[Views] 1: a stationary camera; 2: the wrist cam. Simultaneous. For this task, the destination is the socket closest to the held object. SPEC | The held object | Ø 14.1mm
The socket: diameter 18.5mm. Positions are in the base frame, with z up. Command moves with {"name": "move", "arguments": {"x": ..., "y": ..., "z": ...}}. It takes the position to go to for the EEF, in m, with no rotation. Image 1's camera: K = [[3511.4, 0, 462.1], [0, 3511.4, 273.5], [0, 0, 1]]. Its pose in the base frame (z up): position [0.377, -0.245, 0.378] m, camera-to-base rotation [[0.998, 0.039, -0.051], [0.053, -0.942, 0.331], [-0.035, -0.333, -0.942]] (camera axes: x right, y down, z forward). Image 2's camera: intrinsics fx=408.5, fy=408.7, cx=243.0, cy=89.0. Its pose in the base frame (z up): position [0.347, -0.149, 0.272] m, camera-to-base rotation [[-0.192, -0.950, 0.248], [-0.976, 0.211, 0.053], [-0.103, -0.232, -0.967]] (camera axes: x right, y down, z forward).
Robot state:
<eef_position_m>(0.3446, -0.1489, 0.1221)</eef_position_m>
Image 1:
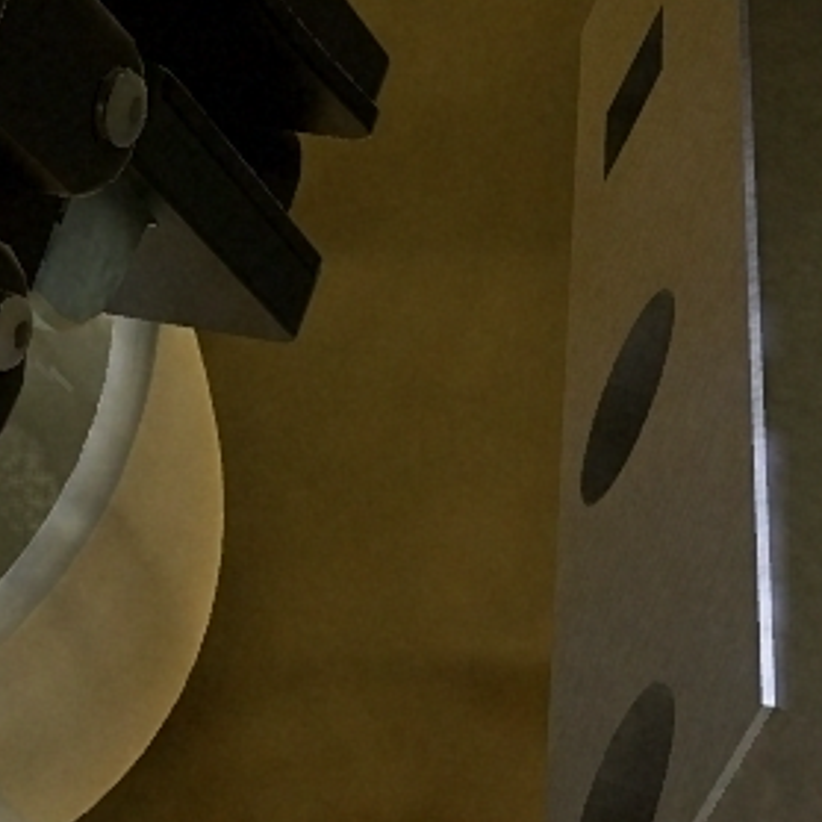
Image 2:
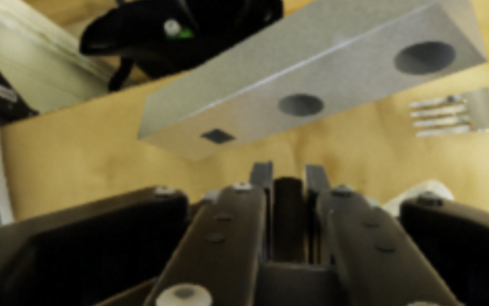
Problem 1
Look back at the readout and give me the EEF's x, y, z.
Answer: (0.3446, -0.1489, 0.1221)
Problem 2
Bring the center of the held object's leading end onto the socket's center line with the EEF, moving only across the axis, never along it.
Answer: {"name": "move", "arguments": {"x": 0.3444, "y": -0.1532, "z": 0.1246}}
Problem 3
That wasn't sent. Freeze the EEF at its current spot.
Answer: {"name": "move", "arguments": {"x": 0.3446, "y": -0.1489, "z": 0.1221}}
